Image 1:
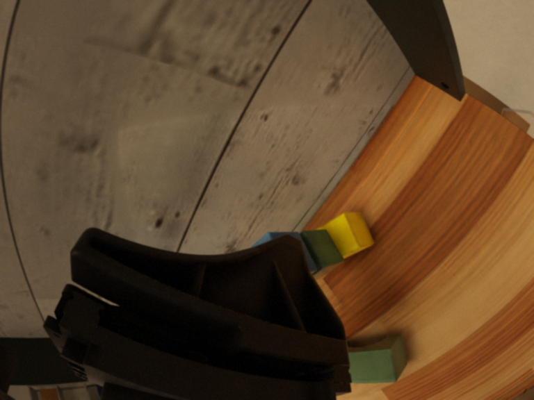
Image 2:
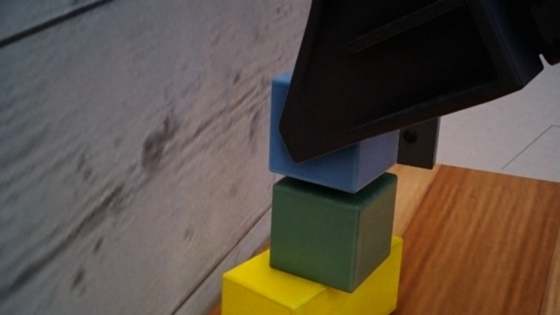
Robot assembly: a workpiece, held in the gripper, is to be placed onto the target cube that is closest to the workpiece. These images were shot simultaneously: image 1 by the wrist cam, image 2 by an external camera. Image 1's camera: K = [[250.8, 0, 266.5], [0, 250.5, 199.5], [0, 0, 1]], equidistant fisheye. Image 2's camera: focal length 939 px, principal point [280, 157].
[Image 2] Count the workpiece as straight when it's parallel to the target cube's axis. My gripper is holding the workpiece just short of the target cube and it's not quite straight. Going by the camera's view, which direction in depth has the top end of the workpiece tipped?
Away from the camera
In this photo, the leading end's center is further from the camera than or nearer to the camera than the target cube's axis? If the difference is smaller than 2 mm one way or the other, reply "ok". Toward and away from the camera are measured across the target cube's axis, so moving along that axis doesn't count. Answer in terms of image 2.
ok
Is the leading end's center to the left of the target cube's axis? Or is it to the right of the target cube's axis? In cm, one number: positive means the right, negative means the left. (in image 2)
-0.12
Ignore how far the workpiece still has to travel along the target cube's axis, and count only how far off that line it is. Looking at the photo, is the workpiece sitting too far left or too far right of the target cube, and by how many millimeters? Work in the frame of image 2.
Too far left, 1.2 mm
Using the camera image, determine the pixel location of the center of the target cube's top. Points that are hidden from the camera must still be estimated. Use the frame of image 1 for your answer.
[299, 259]
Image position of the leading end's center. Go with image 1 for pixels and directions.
[293, 260]
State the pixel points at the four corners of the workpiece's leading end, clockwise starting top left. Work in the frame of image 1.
[272, 252], [298, 230], [318, 269], [288, 288]
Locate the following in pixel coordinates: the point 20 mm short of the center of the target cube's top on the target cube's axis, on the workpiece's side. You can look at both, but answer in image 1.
[278, 263]
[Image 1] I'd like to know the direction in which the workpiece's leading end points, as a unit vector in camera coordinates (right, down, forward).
[0.71, 0.09, 0.70]
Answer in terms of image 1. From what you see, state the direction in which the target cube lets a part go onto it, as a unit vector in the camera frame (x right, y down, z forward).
[0.72, 0.05, 0.69]
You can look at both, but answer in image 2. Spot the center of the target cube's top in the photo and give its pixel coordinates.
[336, 178]
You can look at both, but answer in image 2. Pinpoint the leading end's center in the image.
[333, 168]
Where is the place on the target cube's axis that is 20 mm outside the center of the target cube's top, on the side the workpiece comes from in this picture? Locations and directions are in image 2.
[341, 117]
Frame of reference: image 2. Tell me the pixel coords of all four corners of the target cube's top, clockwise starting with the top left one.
[270, 183], [316, 152], [400, 173], [359, 208]
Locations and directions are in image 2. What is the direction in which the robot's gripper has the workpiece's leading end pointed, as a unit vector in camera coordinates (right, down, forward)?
[-0.04, 0.93, 0.36]
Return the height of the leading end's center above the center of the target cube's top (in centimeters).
0.37 cm
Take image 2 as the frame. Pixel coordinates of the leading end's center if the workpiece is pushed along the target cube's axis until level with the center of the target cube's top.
[332, 179]
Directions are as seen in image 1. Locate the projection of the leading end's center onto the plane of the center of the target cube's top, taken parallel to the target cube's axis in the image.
[297, 259]
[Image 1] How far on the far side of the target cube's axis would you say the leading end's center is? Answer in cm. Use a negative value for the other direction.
0.16
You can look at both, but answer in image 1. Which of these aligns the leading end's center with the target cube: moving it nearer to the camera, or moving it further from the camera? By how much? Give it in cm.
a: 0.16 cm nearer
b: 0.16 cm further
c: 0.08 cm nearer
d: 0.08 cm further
a
